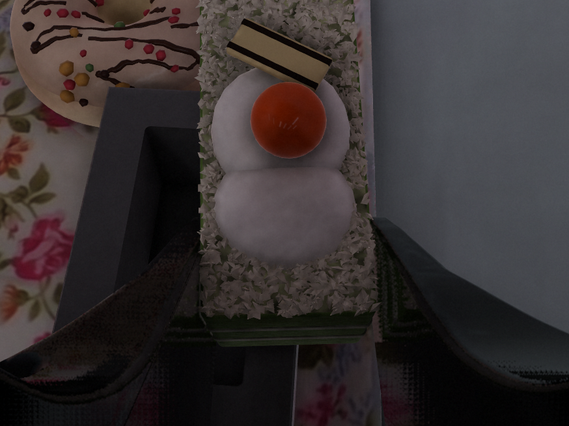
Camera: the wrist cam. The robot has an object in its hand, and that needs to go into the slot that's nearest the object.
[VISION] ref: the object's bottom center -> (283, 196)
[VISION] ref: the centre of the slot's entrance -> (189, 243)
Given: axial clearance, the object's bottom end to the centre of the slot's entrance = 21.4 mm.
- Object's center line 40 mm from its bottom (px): (282, 116)
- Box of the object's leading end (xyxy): [215, 61, 360, 348]
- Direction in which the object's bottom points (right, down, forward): [-0.01, 0.31, 0.95]
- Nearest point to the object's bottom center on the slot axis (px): (176, 198)
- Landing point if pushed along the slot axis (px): (284, 241)
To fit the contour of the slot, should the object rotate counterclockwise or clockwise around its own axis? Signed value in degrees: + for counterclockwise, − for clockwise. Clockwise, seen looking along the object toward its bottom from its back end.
-6
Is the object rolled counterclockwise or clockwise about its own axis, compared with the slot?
Counterclockwise
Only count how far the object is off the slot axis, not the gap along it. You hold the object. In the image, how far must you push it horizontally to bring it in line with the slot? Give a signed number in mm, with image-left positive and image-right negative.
+22 mm
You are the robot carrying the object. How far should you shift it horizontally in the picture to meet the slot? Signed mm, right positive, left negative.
-22 mm
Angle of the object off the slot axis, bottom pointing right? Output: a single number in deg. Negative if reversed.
1
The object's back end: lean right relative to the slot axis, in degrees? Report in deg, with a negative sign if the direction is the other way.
-1
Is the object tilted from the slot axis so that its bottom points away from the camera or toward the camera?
Away
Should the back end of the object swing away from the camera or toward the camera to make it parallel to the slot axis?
Away
